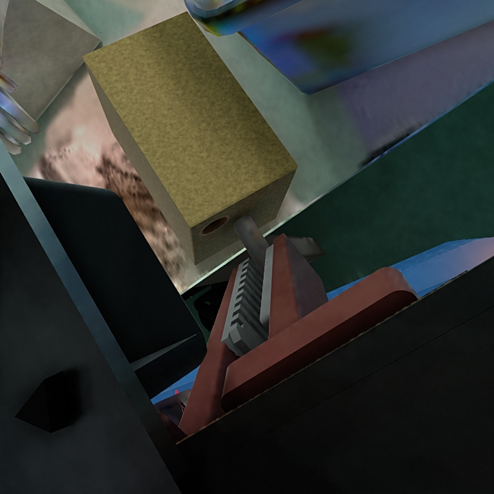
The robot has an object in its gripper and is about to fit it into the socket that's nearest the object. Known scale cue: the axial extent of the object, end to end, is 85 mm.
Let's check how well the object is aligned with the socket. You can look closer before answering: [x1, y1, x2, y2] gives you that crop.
[190, 160, 300, 270]
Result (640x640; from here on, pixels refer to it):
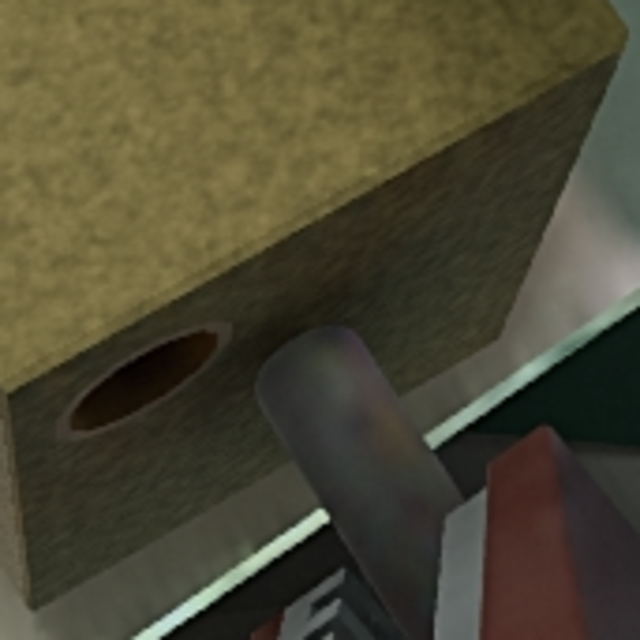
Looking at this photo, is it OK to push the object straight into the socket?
No. Shift the object 7.4 mm left and 7.1 mm towards the camera. Then push it straight in.
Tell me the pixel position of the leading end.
(290, 345)
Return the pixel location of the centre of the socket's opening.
(144, 381)
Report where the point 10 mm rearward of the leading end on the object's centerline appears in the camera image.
(394, 497)
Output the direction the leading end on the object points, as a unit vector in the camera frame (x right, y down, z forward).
[-0.55, -0.81, 0.19]
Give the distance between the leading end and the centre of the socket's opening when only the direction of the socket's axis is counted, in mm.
0.7
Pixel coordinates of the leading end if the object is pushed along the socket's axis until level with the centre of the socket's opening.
(283, 333)
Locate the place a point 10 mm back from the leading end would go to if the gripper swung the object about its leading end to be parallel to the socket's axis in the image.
(392, 498)
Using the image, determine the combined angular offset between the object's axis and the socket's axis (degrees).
1
